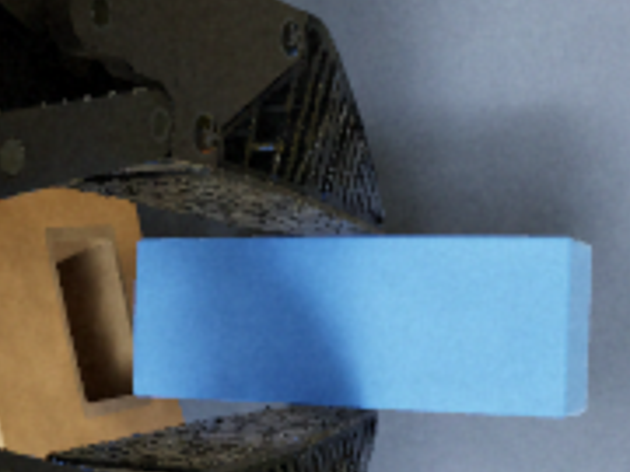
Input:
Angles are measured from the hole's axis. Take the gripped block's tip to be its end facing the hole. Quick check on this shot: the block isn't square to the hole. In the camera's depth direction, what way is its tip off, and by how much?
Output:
Toward the camera, 5.0°
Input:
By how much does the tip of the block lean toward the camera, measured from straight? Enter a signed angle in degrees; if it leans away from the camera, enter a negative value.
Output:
5.0°
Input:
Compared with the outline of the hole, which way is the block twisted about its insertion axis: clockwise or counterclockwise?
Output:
It's twisted clockwise.
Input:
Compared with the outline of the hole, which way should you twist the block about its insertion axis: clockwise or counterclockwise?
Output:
Twist it counterclockwise.
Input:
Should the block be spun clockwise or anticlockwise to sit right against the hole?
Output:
anticlockwise
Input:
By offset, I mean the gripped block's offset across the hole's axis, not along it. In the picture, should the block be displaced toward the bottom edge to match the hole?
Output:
No
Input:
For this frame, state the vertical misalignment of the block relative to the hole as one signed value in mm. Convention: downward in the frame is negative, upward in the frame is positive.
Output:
-4 mm
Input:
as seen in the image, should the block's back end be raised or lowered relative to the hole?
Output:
it should be raised.
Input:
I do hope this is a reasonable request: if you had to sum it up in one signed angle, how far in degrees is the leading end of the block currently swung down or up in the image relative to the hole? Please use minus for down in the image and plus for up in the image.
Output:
+16.6°
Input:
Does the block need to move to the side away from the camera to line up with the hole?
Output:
No
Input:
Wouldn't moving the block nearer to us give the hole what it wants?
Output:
Yes
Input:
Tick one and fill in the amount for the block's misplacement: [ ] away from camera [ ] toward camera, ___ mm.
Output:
Away from camera, 8 mm
